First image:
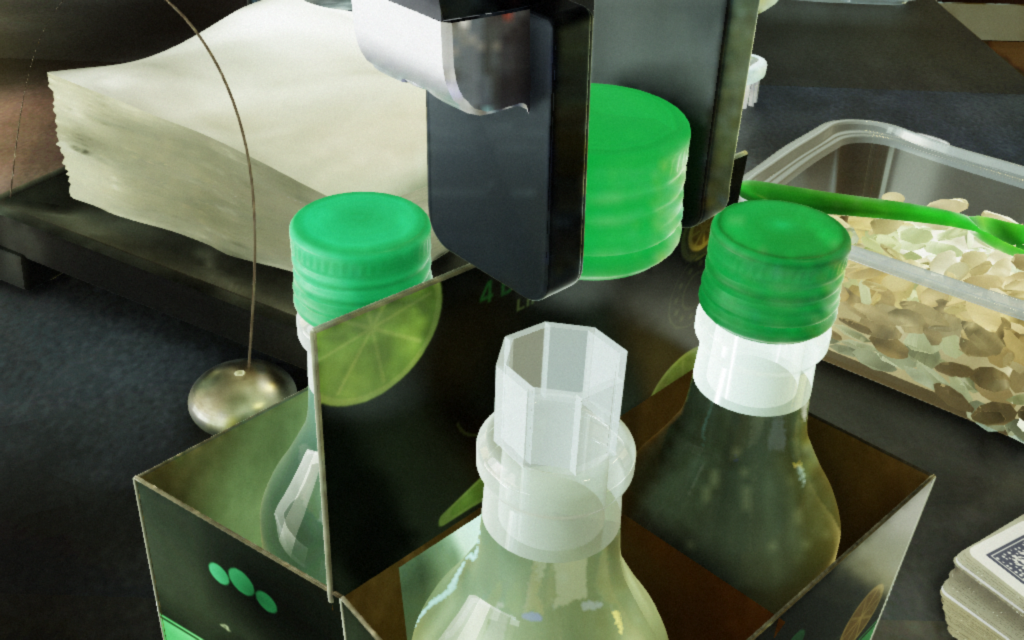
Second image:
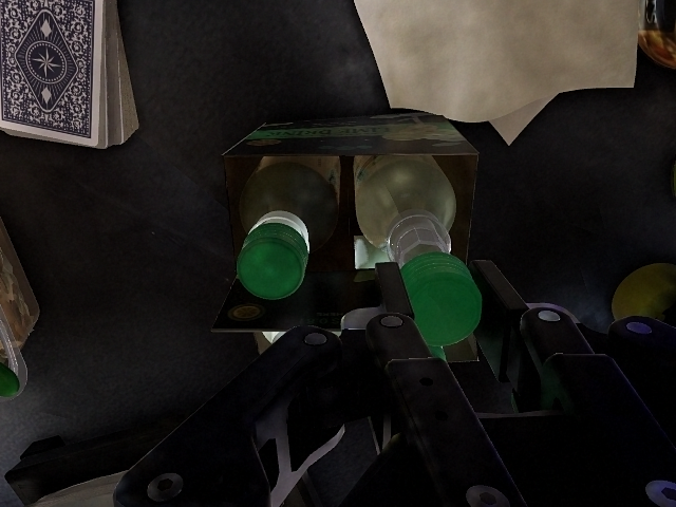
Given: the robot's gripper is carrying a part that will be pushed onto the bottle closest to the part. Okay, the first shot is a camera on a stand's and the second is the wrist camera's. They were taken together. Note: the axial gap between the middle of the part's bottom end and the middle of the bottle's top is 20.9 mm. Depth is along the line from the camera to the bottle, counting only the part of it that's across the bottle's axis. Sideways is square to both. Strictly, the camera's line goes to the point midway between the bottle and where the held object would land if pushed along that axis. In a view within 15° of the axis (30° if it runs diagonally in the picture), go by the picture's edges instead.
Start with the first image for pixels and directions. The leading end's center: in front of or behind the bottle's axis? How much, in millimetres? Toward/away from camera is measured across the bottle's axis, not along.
1 mm in front

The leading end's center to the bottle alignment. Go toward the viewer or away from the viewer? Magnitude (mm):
1 mm away

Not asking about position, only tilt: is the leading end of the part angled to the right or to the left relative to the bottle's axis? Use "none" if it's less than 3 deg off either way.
none

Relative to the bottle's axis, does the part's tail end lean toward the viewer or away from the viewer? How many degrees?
1 deg toward

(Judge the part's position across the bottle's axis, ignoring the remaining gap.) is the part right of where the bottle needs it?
yes

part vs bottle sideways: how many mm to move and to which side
2 mm, left
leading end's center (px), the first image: (586, 237)
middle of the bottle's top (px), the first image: (562, 358)
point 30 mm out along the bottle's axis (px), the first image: (576, 173)
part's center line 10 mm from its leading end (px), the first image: (590, 171)
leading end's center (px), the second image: (431, 285)
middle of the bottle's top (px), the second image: (424, 265)
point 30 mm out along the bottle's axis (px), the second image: (438, 304)
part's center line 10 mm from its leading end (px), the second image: (437, 299)
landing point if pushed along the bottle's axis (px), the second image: (422, 259)
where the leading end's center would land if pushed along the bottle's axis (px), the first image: (575, 362)

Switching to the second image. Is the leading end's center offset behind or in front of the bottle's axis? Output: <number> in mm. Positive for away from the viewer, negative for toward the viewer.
-2

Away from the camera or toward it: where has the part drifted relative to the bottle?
Toward it
